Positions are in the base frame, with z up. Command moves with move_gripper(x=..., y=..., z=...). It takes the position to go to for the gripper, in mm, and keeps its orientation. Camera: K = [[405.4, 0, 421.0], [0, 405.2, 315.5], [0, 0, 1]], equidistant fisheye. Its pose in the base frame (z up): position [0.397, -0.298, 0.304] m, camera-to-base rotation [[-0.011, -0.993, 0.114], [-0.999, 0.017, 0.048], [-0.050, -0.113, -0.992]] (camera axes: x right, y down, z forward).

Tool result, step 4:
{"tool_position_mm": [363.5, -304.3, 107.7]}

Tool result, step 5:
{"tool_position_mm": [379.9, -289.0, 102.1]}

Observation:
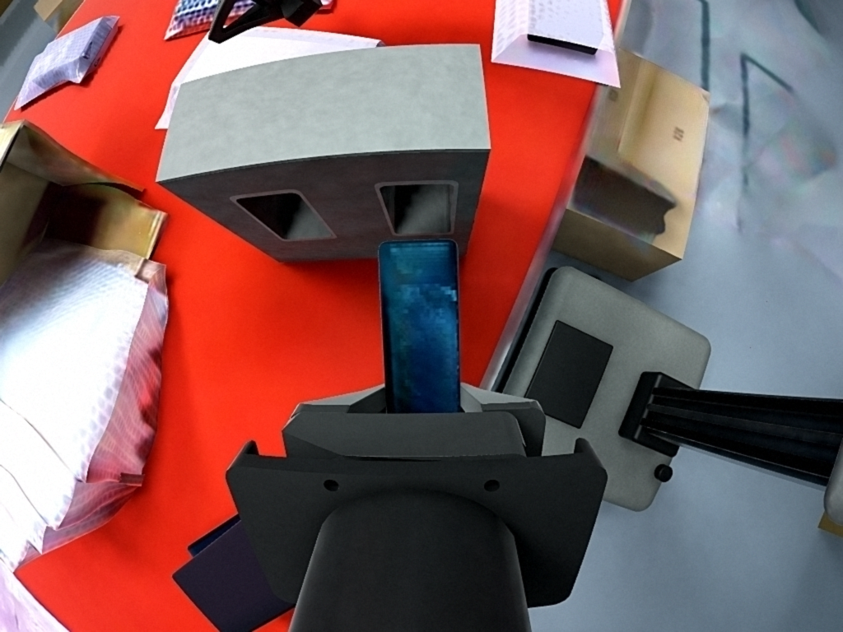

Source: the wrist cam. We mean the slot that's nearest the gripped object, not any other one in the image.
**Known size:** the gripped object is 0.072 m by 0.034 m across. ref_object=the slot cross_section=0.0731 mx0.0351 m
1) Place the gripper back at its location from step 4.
move_gripper(x=363.5, y=-304.3, z=107.7)
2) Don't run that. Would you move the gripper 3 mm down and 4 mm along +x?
move_gripper(x=383.9, y=-289.0, z=99.1)
